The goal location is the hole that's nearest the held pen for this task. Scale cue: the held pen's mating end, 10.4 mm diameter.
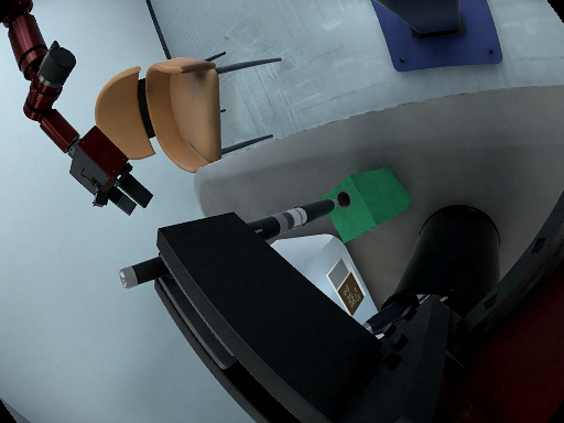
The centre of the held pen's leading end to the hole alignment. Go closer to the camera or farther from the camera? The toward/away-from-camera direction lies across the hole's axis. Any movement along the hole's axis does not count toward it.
closer
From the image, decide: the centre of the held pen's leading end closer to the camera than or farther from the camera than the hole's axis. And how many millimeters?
farther, 5 mm
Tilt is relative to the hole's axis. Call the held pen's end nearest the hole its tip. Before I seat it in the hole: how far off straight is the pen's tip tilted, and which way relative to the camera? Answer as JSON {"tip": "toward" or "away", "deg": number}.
{"tip": "away", "deg": 17}
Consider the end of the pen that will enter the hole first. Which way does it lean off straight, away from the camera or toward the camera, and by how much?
Away from the camera, 17°
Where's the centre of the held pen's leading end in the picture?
(337, 202)
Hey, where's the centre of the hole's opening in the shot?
(343, 199)
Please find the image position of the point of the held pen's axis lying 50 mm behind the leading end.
(301, 215)
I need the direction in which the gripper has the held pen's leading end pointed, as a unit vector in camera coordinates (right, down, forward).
[0.59, -0.18, 0.79]
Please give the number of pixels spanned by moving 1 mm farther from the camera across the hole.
1.1
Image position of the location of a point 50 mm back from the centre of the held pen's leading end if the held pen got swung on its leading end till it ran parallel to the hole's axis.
(282, 218)
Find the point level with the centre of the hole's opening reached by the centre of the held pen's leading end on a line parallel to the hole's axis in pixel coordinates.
(339, 201)
